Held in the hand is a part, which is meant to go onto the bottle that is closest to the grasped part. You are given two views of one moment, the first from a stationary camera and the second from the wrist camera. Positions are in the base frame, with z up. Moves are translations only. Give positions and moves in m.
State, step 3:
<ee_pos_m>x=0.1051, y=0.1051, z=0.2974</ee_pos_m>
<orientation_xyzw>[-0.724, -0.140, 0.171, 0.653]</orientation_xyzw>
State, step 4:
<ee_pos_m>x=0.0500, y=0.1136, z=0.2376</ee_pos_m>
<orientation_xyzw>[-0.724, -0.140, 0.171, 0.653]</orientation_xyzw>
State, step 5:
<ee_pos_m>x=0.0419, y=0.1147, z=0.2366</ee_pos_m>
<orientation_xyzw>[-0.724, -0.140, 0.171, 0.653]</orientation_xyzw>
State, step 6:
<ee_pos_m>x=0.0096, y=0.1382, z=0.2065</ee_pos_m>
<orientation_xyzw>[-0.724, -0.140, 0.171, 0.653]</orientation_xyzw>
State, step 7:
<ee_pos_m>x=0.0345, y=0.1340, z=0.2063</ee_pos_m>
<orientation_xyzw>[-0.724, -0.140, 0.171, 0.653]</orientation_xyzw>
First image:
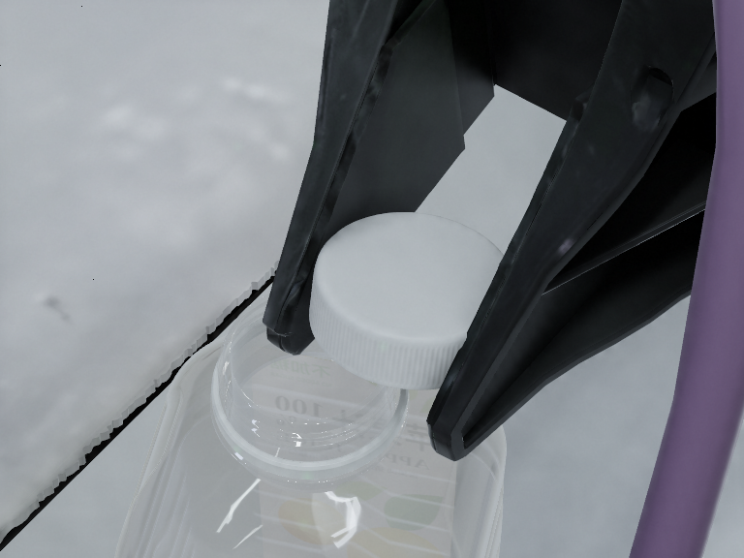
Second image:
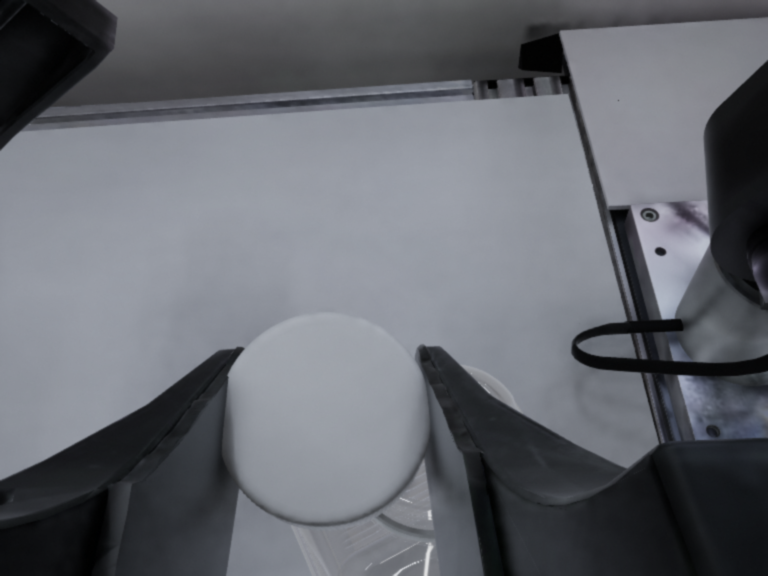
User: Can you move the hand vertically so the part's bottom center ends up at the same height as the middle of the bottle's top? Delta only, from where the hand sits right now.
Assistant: x=0.0000, y=0.0000, z=-0.0212

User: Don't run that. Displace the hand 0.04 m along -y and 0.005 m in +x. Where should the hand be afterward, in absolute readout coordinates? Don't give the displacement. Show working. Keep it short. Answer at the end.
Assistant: Now at x=0.0345, y=0.1340, z=0.2063
Move by x=0.0050, y=-0.0400, z=0.0000
x: 0.0345 + 0.0050 = 0.0395
y: 0.1340 - 0.0400 = 0.0940
z: 0.2063 + 0.0000 = 0.2063
Answer: x=0.0395, y=0.0940, z=0.2063

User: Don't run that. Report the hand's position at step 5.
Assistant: x=0.0419, y=0.1147, z=0.2366
